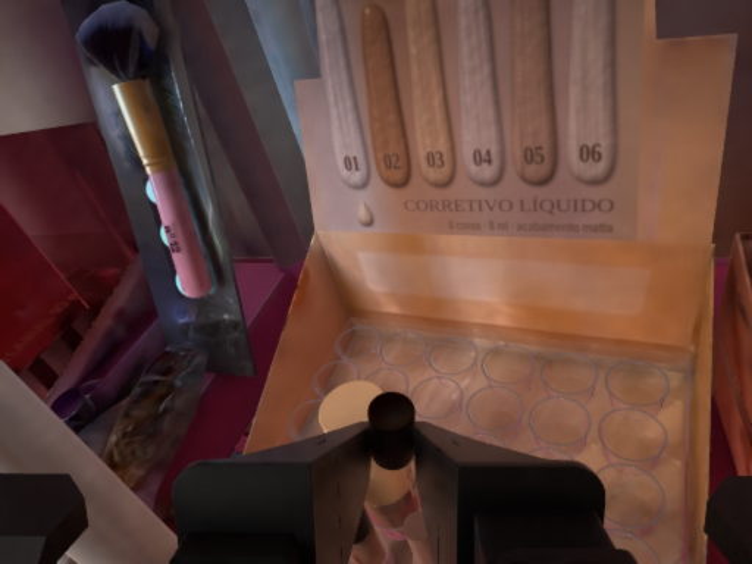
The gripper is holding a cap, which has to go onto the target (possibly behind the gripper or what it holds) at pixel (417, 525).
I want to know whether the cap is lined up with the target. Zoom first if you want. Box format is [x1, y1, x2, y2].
[220, 344, 440, 564]
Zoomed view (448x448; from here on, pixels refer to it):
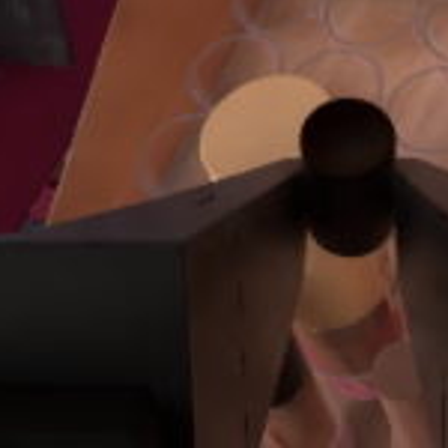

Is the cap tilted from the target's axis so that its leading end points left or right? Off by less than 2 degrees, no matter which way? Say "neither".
left

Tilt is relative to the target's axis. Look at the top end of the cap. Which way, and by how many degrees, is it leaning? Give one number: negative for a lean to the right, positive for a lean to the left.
-10.3°

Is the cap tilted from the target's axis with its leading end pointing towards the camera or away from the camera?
away

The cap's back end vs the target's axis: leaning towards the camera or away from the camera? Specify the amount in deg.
6.9 degrees towards

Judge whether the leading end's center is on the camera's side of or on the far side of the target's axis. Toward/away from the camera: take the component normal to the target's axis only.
far side

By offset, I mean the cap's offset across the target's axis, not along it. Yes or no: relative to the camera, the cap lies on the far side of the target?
Yes
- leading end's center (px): (350, 218)
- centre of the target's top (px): (401, 370)
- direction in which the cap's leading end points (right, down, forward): [0.05, 0.75, 0.66]
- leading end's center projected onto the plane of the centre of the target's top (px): (395, 327)
